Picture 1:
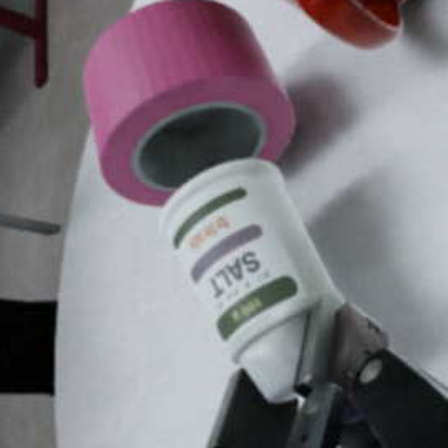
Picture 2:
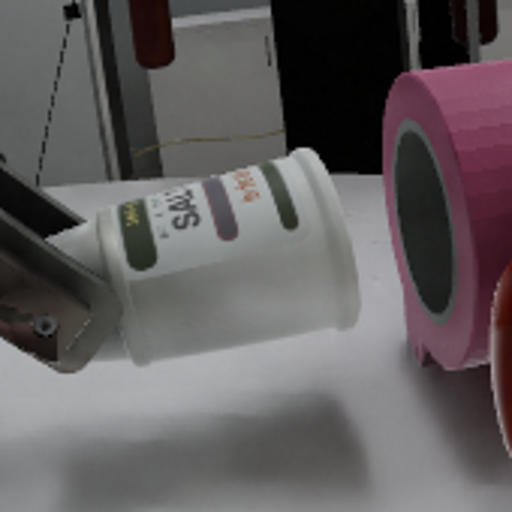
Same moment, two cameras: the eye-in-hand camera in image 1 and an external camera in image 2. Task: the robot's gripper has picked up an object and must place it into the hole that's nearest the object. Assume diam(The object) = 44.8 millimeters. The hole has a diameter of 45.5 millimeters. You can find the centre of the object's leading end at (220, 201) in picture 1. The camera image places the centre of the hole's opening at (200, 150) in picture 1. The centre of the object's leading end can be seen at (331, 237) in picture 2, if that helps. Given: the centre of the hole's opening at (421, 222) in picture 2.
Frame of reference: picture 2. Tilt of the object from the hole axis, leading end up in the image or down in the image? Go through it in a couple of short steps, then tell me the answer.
Leading end at (331, 237)
50 mm back along its center line: (124, 290)
If it were straight, that would be at (120, 268)
The difference has a component of 22.1 px down in the image
At about 4.3 px/mm, that's 22.1 / 4.3 = 5.1 mm
Its back end leans asin(5.1 / 50) = 6° that way, so its leading end points up in the image
So: up

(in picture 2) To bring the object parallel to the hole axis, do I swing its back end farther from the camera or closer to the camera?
farther

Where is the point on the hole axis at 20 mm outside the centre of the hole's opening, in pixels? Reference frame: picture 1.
(217, 196)

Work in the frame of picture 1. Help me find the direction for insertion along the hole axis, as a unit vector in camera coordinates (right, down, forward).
[-0.33, -0.73, 0.60]

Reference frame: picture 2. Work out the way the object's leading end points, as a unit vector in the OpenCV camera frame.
[0.95, -0.23, 0.19]

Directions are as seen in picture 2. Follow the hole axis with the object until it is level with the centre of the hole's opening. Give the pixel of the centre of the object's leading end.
(422, 222)

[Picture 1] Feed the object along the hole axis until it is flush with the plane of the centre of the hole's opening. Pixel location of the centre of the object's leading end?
(201, 149)
